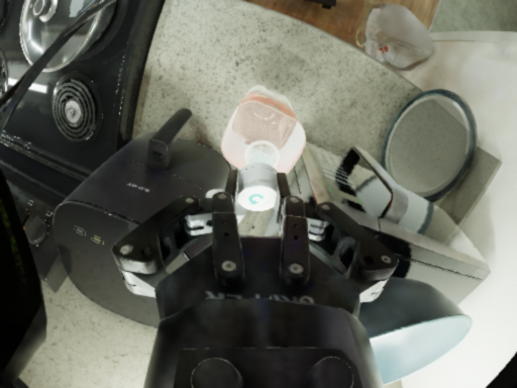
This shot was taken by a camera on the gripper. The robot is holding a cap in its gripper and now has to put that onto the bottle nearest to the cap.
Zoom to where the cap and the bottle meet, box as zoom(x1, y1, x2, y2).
zoom(220, 140, 330, 250)
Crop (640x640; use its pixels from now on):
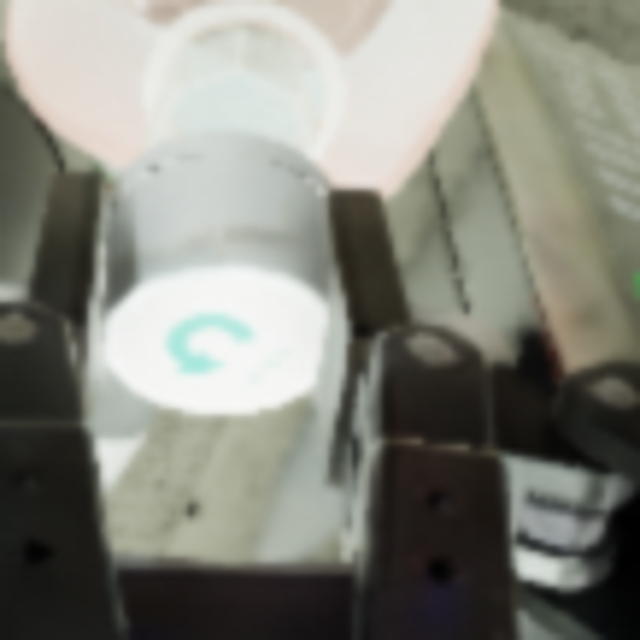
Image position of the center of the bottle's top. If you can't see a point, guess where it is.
(231, 147)
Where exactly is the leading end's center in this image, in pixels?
(223, 213)
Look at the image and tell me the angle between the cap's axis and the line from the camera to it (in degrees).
45°
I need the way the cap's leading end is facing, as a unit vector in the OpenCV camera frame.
[0.01, -0.76, 0.65]
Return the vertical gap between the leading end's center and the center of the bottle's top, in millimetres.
20 mm
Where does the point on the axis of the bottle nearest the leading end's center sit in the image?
(226, 208)
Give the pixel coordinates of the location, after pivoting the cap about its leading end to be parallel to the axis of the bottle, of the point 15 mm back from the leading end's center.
(218, 268)
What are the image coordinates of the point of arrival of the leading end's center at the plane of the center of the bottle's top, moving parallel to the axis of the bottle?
(229, 151)
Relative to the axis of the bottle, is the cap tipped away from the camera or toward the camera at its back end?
away
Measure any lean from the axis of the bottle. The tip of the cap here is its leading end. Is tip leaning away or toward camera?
toward
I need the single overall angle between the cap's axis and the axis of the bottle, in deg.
19°
